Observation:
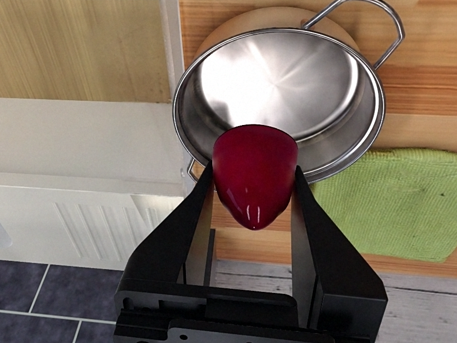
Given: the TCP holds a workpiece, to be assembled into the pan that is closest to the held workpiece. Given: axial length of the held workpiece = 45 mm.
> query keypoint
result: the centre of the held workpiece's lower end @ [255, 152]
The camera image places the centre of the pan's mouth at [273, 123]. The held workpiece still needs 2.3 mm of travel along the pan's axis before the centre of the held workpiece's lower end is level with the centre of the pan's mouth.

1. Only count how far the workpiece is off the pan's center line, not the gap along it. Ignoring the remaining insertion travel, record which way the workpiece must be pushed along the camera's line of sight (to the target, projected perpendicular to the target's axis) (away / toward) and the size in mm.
Toward, 18 mm
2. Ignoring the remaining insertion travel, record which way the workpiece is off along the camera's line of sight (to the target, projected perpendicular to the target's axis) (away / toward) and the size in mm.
Away, 18 mm
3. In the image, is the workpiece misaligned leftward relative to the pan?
Yes
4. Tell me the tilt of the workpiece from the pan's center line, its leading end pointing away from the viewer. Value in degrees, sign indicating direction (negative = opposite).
-2
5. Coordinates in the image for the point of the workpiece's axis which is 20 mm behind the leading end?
[253, 184]
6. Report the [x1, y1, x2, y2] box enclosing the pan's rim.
[176, 33, 381, 187]
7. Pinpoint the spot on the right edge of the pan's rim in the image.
[380, 124]
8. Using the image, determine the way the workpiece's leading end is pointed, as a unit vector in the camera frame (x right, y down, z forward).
[0.13, -0.74, 0.66]
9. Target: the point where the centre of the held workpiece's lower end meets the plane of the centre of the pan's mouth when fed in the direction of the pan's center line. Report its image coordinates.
[255, 149]
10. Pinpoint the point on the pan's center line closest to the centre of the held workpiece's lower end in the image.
[273, 126]
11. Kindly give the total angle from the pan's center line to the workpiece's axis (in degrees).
2 degrees
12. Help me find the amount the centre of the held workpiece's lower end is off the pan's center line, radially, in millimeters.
20 mm
